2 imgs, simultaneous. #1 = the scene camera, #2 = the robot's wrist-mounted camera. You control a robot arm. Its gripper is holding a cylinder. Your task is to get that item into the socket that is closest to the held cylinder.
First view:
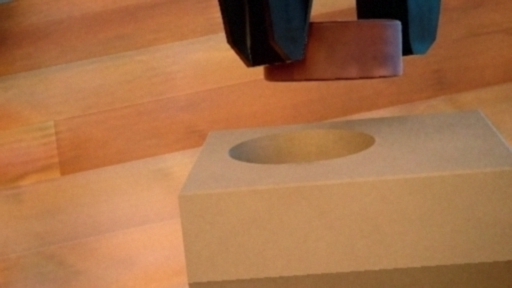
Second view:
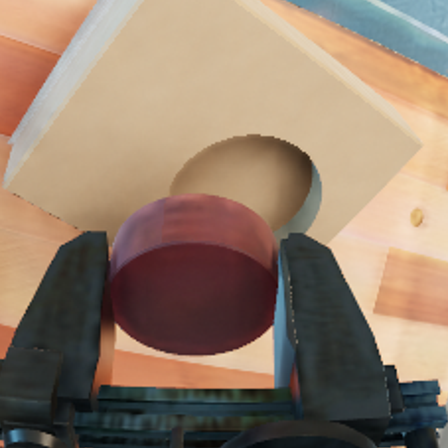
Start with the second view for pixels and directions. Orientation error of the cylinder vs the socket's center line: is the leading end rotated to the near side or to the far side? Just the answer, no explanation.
Near side
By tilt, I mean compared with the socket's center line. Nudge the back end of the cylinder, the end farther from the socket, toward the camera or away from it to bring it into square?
Toward the camera
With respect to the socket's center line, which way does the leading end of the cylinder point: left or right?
Right
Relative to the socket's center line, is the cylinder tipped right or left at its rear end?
Left
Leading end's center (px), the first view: (332, 79)
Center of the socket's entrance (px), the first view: (301, 145)
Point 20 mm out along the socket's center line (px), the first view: (295, 77)
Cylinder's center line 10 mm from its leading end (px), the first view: (331, 45)
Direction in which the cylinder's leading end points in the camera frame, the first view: [0.04, 1.00, 0.08]
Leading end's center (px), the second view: (195, 255)
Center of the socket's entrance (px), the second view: (245, 204)
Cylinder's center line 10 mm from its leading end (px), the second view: (194, 285)
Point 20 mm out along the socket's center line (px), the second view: (259, 251)
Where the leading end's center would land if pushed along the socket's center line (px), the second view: (188, 215)
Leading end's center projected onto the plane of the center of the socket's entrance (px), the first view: (337, 134)
